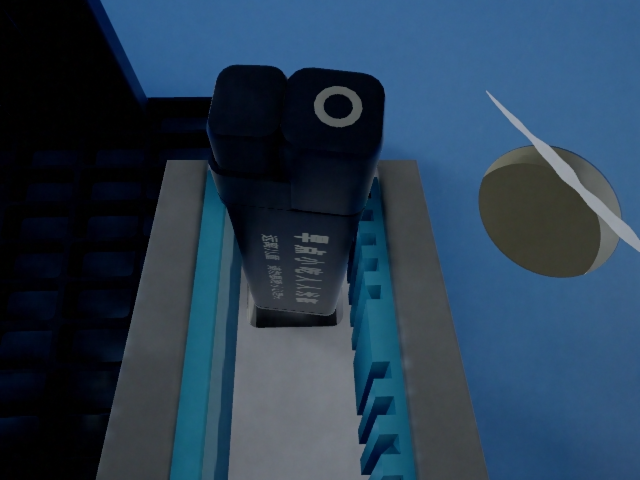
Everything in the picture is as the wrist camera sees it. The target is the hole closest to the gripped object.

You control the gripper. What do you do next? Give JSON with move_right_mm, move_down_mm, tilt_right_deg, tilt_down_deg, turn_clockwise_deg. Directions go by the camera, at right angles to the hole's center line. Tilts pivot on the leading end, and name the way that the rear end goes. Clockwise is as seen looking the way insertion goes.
{"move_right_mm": -0.4, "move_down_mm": 0.1, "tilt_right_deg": -1, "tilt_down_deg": 1, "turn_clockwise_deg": -7}
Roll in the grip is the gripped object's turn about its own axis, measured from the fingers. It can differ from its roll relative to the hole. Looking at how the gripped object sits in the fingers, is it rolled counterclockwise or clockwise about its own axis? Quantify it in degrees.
clockwise, 7 deg
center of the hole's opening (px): (295, 297)
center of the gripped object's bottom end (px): (296, 291)
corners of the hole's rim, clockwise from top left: (247, 269), (341, 267), (343, 326), (246, 328)
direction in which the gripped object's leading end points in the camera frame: [-0.04, 0.35, 0.94]
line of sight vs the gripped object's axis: 15 deg
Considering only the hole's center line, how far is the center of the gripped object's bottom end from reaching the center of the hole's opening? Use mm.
Can't tell exactly from nearly end-on: roughly 1 to 16 mm. A side view would settle it.
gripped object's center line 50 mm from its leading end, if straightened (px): (291, 212)
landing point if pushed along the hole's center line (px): (296, 297)
